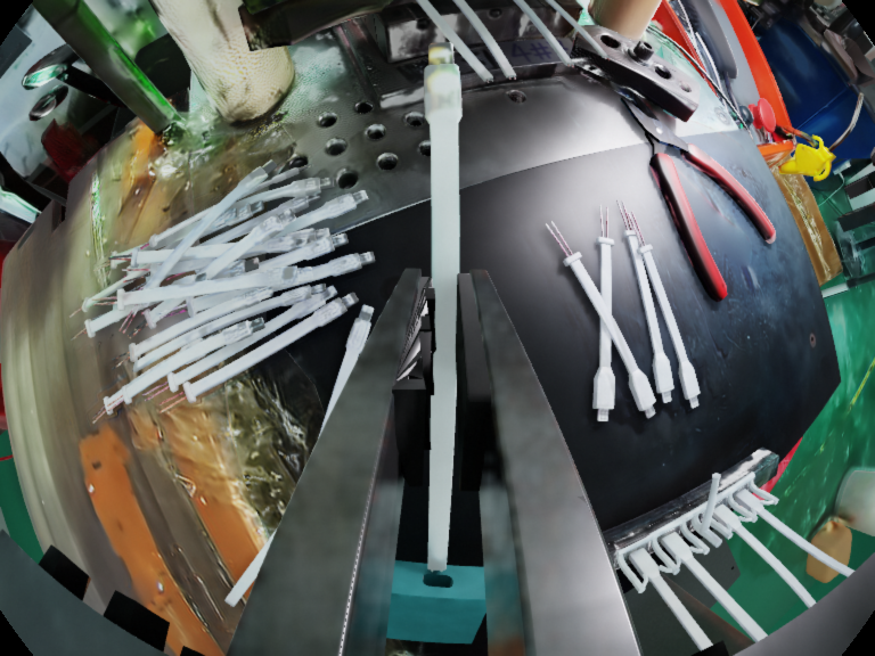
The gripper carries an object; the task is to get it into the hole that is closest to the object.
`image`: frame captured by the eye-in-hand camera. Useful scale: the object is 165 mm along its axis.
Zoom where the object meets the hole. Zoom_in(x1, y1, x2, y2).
zoom_in(380, 500, 500, 620)
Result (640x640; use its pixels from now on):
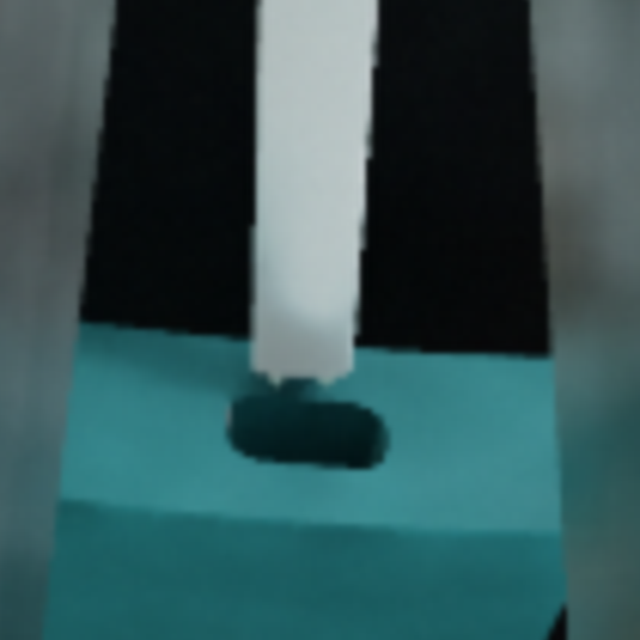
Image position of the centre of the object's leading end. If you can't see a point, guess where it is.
[301, 382]
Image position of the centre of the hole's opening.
[307, 432]
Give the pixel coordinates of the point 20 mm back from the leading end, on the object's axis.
[302, 193]
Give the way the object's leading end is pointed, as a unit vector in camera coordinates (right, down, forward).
[0.00, 0.97, 0.23]
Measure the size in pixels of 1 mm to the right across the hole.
15.0
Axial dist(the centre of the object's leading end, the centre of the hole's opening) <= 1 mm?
yes
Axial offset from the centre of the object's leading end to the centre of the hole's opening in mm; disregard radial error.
0.7 mm
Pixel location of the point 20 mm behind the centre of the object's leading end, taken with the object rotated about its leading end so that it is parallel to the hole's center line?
[340, 198]
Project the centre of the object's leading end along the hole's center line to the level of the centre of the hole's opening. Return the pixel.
[300, 388]
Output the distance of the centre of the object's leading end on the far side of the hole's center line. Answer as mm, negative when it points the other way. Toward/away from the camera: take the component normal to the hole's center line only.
3.8
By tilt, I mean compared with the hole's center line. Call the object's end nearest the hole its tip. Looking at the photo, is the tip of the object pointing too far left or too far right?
It's pointing too far right.
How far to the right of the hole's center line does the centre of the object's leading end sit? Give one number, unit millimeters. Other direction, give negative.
-1.1
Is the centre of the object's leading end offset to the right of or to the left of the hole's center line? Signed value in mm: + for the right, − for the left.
-1.1
